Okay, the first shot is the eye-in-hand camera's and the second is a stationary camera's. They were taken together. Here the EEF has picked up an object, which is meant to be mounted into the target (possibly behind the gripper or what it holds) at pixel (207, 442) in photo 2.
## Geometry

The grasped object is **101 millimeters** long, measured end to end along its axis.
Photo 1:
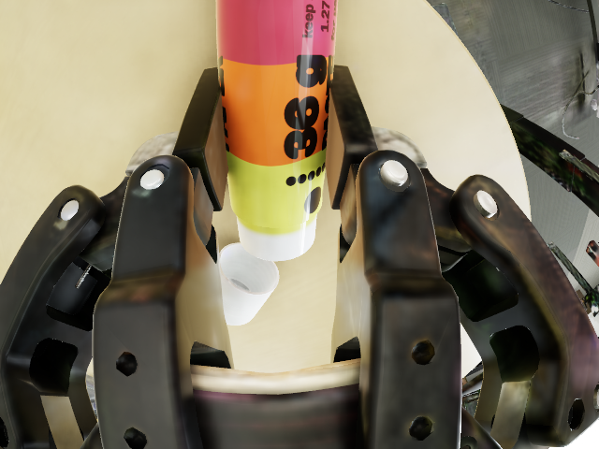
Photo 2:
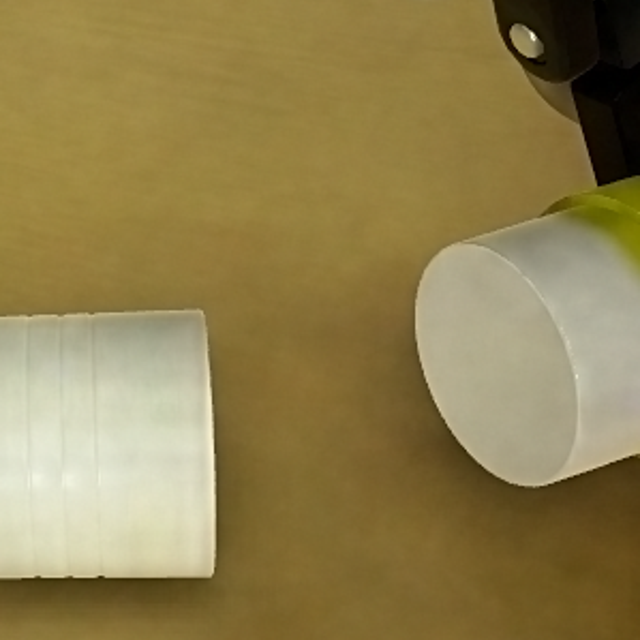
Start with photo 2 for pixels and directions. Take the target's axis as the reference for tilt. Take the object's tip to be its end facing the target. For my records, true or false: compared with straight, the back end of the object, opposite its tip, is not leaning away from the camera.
False

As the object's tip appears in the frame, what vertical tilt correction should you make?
Tip tilted up

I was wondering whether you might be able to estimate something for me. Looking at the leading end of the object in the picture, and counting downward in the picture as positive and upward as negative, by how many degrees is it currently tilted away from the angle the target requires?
+15°

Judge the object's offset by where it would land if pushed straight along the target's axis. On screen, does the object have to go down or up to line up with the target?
Down

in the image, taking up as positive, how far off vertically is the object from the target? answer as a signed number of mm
+7.4 mm

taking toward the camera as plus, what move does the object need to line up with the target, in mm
-4.9 mm

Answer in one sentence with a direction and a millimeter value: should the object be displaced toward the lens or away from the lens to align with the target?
It should be displaced 4.9 mm away from the lens.
